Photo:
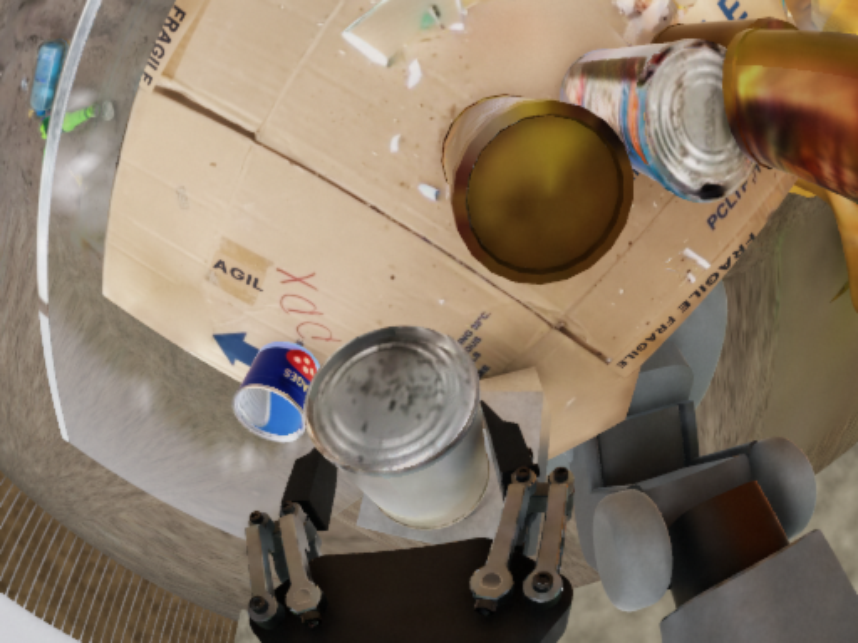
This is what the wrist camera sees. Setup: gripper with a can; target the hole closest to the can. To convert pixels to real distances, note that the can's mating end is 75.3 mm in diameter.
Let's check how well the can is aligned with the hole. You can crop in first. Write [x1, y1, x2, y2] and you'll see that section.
[190, 303, 530, 643]
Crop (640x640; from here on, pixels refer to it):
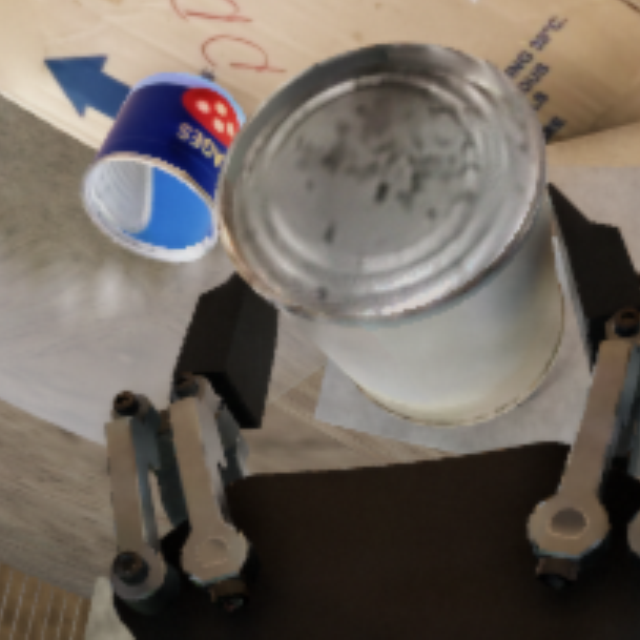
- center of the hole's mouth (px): [483, 313]
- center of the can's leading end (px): [449, 319]
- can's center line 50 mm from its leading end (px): [420, 255]
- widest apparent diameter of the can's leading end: 228 px
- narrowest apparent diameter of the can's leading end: 201 px
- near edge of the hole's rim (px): [574, 359]
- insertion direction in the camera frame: [0.38, 0.53, 0.76]
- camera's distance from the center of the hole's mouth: 26.8 cm

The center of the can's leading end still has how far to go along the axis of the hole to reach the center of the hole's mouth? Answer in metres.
Unclear from this far: about 0.0220 to 0.0500 m. A closer look would help.
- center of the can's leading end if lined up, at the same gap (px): [452, 296]
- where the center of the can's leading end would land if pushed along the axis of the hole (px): [481, 335]

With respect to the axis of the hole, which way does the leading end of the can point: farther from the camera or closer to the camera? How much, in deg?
farther, 7.0°

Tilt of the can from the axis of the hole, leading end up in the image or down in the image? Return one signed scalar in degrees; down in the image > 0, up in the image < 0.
14.0

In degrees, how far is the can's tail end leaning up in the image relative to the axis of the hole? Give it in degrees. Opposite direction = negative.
14.0

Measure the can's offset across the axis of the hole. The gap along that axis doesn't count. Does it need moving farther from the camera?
Yes.

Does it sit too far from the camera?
No.

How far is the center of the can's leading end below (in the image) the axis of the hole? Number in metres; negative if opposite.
0.0075

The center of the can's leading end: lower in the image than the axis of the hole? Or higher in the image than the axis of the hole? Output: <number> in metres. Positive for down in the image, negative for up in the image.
0.0075
